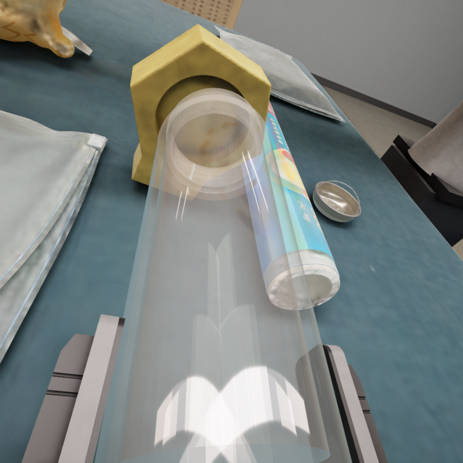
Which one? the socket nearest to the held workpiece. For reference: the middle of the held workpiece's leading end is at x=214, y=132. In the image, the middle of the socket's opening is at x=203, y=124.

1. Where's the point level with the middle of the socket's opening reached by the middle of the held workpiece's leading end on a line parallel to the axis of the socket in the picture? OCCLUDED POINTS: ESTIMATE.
x=213, y=129
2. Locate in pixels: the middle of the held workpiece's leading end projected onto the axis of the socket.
x=204, y=127
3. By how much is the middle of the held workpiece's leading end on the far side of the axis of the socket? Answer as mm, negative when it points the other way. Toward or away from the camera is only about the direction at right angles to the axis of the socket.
5
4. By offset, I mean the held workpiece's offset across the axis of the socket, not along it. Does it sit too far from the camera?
Yes.
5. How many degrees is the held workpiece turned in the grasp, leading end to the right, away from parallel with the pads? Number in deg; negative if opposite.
0
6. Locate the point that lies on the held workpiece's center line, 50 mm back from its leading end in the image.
x=215, y=181
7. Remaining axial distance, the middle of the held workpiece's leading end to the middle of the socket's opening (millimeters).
4 mm
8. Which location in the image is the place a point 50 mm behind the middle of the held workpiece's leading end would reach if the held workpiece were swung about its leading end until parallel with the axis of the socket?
x=225, y=180
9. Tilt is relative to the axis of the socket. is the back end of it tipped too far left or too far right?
left
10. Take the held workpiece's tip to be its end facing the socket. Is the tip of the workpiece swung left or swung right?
It's swung right.
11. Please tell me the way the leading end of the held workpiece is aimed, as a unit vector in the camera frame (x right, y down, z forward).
[-0.05, -0.73, 0.68]
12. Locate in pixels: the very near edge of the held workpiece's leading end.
x=205, y=87
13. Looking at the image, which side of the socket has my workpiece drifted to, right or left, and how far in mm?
Right, 6 mm
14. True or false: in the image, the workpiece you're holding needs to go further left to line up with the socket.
True
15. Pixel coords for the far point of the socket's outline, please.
x=211, y=162
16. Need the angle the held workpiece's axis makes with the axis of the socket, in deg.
6 degrees
